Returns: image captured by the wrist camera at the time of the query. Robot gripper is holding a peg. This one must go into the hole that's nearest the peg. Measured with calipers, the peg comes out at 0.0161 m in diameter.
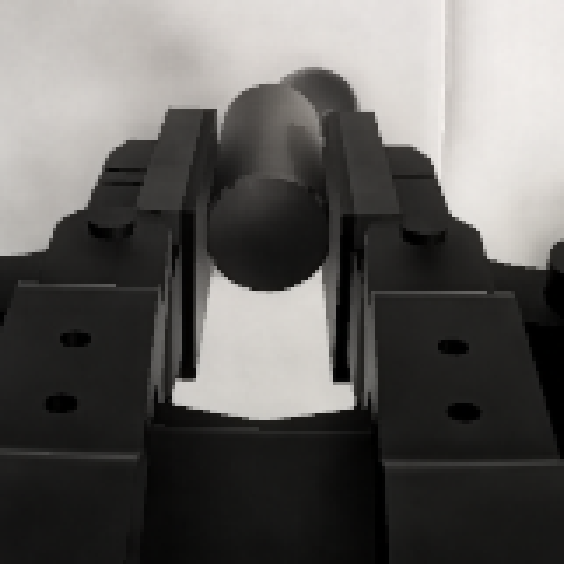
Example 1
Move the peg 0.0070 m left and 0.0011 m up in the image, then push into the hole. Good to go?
Not yet. That move goes the wrong way. Tilt the peg's rear end 10 deg up in the image, pivoting on its leading end. Move the peg 0.0070 m right and 0.0011 m up in the image. Then slide it straight in.
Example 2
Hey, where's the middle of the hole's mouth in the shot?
(312, 113)
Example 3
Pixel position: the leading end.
(270, 129)
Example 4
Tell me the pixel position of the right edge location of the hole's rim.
(359, 113)
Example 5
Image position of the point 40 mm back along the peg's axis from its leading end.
(268, 210)
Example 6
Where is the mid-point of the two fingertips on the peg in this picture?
(268, 194)
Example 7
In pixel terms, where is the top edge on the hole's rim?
(312, 67)
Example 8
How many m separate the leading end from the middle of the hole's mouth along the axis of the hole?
Unclear from nearly end-on: probably 0.0090 to 0.0310 m. A side view would settle it.
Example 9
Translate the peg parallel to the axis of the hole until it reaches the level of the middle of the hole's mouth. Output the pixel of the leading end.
(273, 119)
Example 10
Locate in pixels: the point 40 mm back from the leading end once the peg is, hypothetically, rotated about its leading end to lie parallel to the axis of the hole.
(261, 159)
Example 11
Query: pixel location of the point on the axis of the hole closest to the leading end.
(313, 123)
